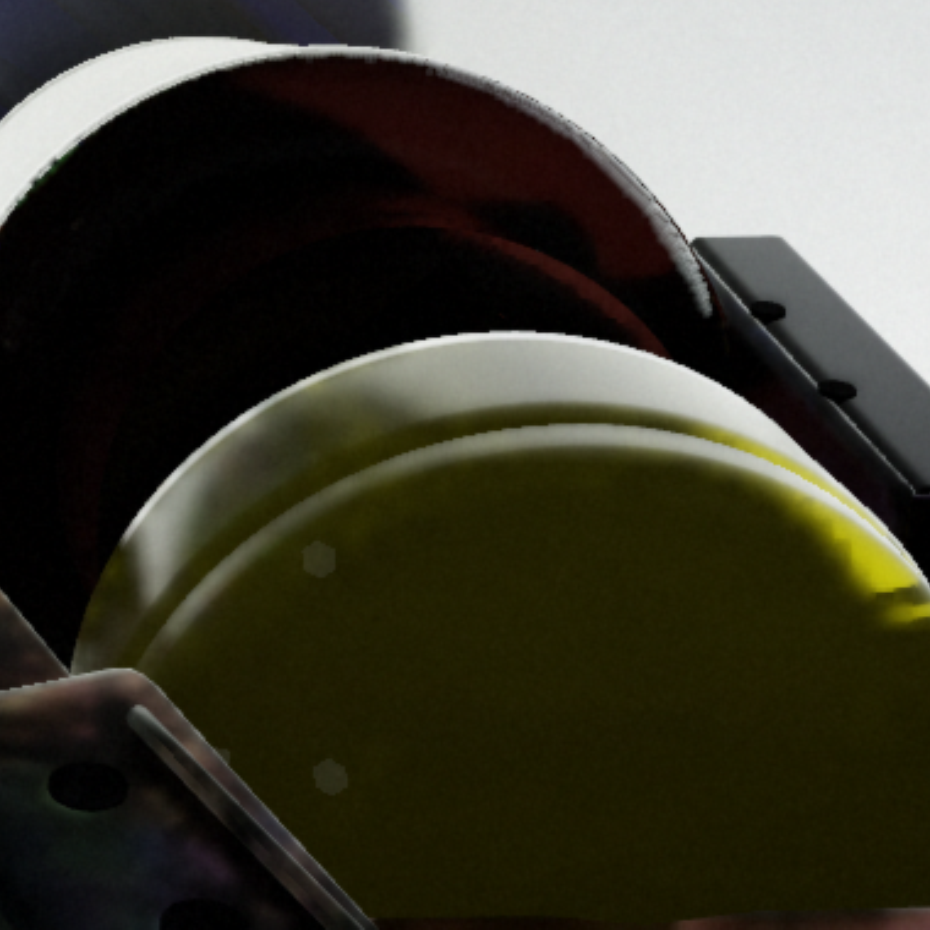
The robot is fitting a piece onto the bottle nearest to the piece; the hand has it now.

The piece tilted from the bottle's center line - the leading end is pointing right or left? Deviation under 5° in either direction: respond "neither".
neither

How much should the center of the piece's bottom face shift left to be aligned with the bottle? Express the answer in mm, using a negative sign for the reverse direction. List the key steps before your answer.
Leading end at [474, 708], bottle at [410, 537]
Gap along the axis ≈ 8.5 mm
Pushed straight on, it lands at [438, 664]
Its miss has a component of 30.0 px right
Scale that way ≈ 19.6 px/mm
Offset = 30.0 / 19.6 = 1.5 mm
So: 1.5

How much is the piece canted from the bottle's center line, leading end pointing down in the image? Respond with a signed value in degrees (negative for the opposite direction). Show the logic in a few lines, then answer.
Leading end at [474, 708]
10 mm back along its center line: [531, 826]
If it were straight, that would be at [522, 768]
The difference has a component of 60.3 px down in the image
At about 22.1 px/mm, that's 60.3 / 22.1 = 2.7 mm
Its tail end leans asin(2.7 / 10) = 16° that way, so its leading end points up in the image
So: -16

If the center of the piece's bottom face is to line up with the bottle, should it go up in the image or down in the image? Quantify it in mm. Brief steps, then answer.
Leading end at [474, 708], bottle at [410, 537]
Gap along the axis ≈ 8.5 mm
Pushed straight on, it lands at [438, 664]
Its miss has a component of 126.2 px down in the image
Scale that way ≈ 19.16 px/mm
Offset = 126.2 / 19.16 = 6.6 mm
So: Up, 6.6 mm
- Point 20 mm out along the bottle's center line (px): [497, 630]
